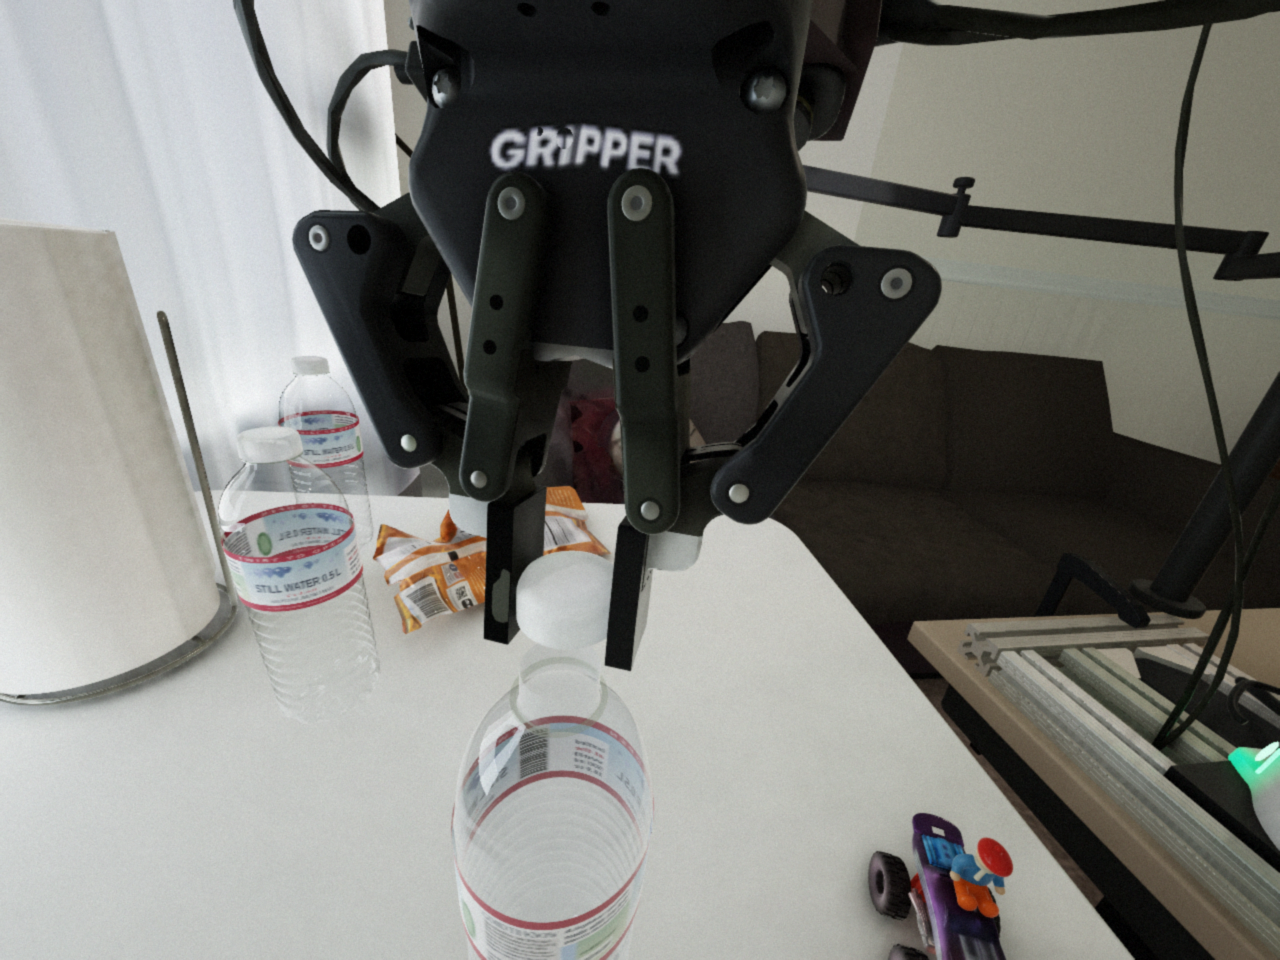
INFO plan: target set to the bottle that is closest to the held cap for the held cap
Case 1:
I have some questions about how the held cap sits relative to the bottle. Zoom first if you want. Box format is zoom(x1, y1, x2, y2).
zoom(490, 560, 720, 790)
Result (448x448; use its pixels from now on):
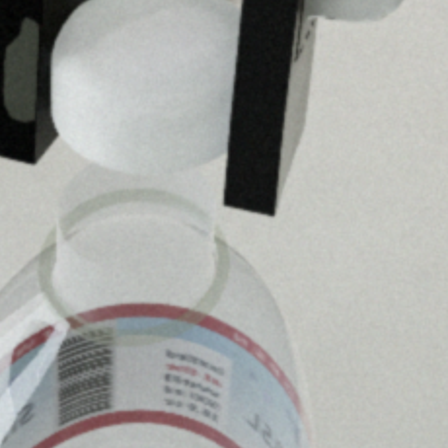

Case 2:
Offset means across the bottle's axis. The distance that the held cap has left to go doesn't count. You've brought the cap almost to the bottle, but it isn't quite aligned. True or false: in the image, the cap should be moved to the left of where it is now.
True

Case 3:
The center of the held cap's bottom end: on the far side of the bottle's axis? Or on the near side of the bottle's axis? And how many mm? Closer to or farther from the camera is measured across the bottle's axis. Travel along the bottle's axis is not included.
far side, 4.0 mm

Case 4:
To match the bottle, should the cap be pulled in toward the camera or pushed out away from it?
Pulled in

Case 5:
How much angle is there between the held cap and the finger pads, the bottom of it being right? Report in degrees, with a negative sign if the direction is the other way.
0

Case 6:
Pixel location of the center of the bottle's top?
(137, 206)

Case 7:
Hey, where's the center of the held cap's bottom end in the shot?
(156, 101)

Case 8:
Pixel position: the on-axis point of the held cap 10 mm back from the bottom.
(157, 43)

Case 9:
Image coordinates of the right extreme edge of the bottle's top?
(217, 205)

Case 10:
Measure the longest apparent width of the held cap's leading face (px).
206 px

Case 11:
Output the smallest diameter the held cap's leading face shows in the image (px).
137 px

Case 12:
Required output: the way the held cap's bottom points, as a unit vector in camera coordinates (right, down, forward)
[-0.08, 0.91, 0.41]

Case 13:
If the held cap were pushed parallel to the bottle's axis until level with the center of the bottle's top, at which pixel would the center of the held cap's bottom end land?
(152, 185)
